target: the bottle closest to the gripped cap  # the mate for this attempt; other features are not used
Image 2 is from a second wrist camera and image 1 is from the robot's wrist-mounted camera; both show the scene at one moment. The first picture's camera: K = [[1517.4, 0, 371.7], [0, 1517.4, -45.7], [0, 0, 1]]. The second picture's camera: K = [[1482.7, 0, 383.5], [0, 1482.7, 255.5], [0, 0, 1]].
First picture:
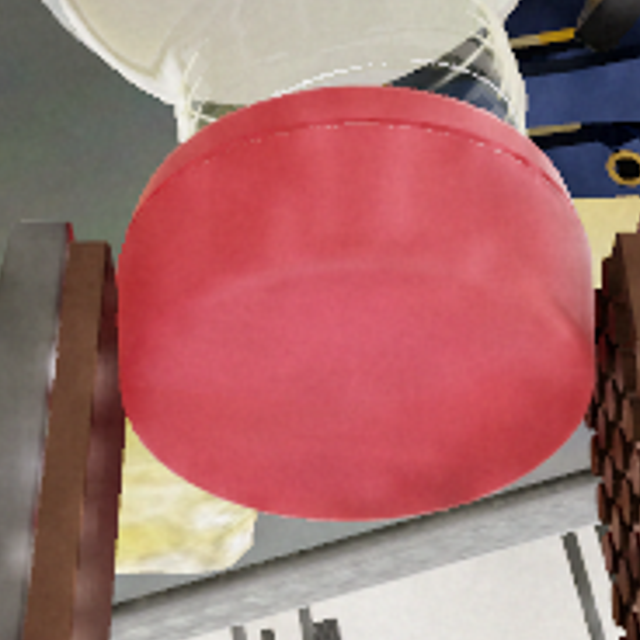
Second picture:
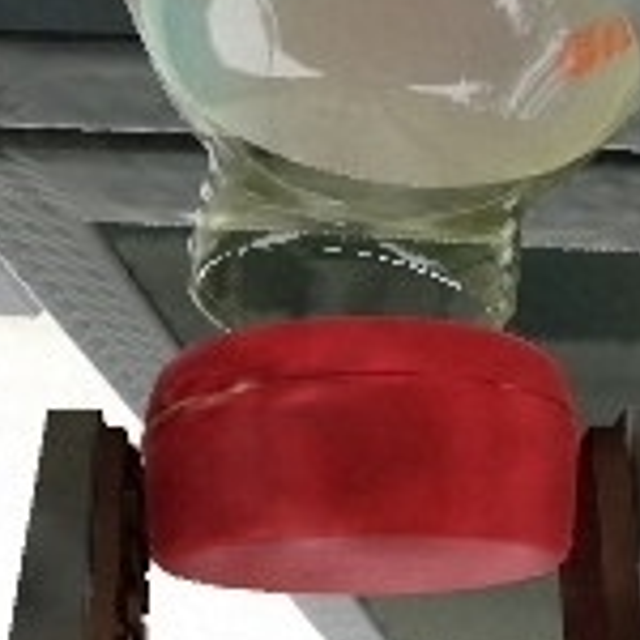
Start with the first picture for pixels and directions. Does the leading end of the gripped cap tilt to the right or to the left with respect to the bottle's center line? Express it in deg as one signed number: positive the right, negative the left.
9
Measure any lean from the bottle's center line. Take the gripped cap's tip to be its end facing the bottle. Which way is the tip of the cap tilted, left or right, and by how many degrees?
Right, 9 degrees
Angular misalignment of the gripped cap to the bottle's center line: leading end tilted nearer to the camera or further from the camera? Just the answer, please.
Further
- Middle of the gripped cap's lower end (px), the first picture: [353, 226]
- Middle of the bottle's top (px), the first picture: [364, 169]
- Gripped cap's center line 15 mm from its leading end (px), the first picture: [358, 376]
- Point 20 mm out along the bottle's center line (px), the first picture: [414, 369]
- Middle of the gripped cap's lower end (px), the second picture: [359, 373]
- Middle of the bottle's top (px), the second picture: [345, 316]
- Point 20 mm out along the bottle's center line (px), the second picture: [311, 522]
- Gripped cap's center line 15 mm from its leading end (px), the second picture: [361, 536]
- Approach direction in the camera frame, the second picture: [0.14, -0.89, 0.43]
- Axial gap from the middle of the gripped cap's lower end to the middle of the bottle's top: 5.6 mm
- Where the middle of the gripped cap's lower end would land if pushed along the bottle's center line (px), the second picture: [367, 318]
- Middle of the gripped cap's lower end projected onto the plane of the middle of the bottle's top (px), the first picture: [341, 174]
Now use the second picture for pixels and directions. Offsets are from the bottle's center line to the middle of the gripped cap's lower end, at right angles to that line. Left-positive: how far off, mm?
-2.1 mm
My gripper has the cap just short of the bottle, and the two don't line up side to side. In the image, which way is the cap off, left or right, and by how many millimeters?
Right, 2.1 mm
